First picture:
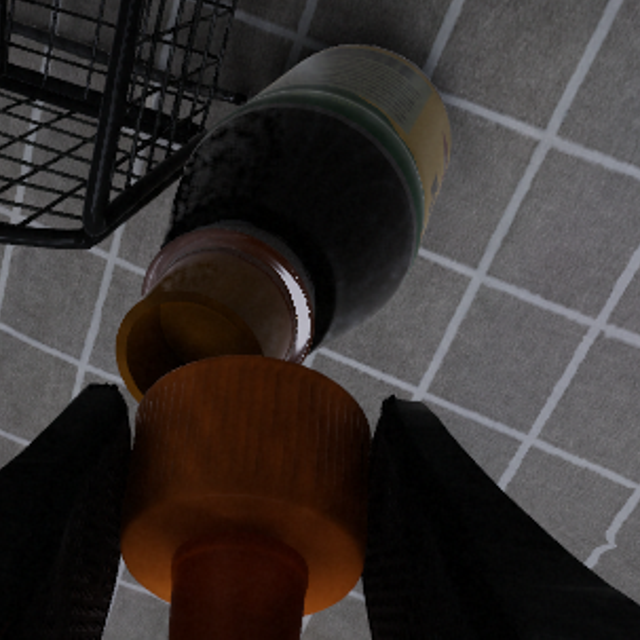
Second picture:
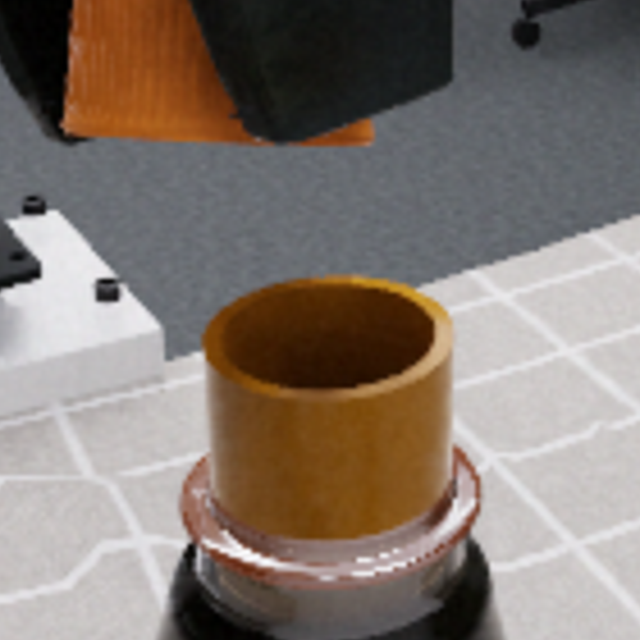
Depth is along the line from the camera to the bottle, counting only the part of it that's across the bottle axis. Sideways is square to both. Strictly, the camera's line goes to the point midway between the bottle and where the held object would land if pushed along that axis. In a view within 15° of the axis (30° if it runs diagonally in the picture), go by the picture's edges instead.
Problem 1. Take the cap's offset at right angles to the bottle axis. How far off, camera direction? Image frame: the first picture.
7.6 mm too close to the camera.

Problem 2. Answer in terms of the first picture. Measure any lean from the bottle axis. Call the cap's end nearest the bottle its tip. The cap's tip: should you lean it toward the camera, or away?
away

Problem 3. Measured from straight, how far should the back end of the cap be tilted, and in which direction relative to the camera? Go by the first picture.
11°, toward the camera

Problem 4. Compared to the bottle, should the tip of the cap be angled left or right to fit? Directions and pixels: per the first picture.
Right.

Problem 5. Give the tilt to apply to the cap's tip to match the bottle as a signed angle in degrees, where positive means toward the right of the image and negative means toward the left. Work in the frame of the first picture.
+18°

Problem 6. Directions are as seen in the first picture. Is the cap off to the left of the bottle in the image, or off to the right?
It's off to the right.

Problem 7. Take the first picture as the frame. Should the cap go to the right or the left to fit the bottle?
It should go to the left.
